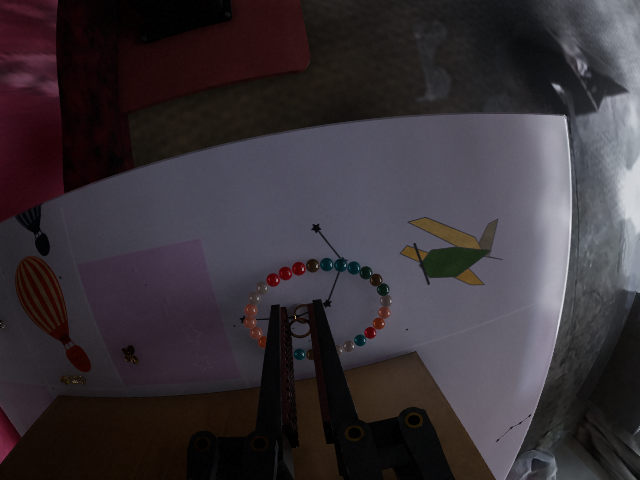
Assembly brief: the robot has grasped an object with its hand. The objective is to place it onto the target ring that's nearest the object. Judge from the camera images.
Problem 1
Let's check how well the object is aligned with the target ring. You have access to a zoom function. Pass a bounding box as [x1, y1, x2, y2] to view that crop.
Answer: [240, 270, 340, 370]
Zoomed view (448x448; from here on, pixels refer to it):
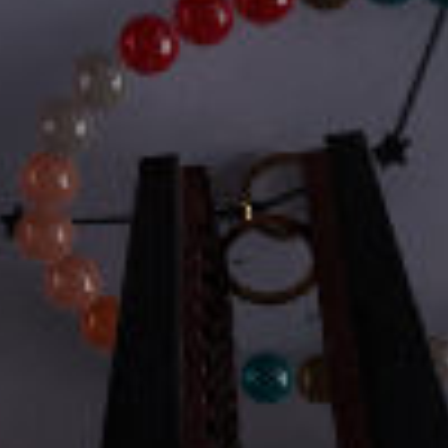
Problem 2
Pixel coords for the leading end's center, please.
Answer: (266, 256)
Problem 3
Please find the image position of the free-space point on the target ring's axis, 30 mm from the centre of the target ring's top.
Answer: (307, 316)
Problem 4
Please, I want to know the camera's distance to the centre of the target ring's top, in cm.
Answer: 17.8 cm
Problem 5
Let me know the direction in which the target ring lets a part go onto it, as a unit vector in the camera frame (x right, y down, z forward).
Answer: [-0.11, -0.19, 0.98]
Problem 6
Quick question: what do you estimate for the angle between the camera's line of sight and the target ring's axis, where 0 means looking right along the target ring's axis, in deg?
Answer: 25.7°
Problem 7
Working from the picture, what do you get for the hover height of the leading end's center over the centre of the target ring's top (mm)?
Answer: 16.0 mm
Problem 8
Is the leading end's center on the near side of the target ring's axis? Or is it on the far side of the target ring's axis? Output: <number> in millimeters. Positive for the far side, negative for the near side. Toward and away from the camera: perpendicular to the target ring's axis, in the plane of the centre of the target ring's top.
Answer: -0.9
